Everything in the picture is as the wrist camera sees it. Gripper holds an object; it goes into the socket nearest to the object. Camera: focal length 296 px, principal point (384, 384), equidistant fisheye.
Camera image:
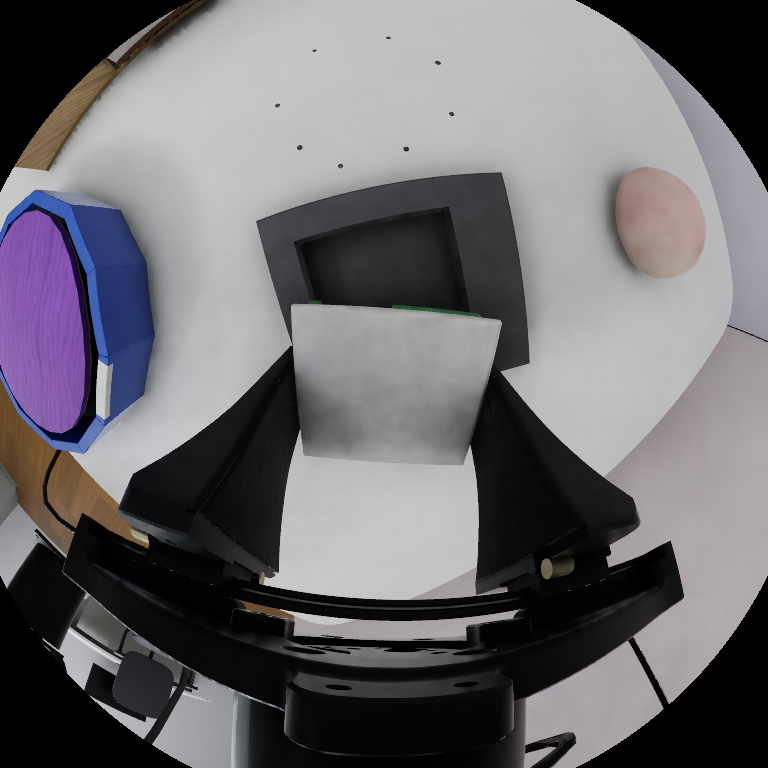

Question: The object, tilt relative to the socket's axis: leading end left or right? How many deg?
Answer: Right, 6.3°
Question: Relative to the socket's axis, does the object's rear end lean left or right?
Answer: Left
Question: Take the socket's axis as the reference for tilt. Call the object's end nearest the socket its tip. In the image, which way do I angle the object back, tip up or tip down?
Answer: Tip down
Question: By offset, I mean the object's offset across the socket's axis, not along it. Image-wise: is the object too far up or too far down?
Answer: Too far down
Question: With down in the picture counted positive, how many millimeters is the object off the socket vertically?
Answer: 30 mm
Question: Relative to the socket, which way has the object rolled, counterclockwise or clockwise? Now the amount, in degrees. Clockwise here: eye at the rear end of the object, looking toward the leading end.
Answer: Clockwise, 17.1°
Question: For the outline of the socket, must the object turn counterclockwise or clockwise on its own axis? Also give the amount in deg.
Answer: Counterclockwise, 17.1°
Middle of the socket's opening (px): (387, 280)
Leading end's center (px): (390, 366)
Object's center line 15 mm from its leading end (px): (390, 386)
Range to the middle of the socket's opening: 11.1 cm
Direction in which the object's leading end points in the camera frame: [0.02, -0.49, 0.87]
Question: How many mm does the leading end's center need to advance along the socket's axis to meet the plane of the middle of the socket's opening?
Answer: Unclear from nearly end-on: roughly 2 to 14 mm. A look from the side would help.
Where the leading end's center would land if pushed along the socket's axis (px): (387, 359)
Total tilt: 9.3°
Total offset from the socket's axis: 30 mm
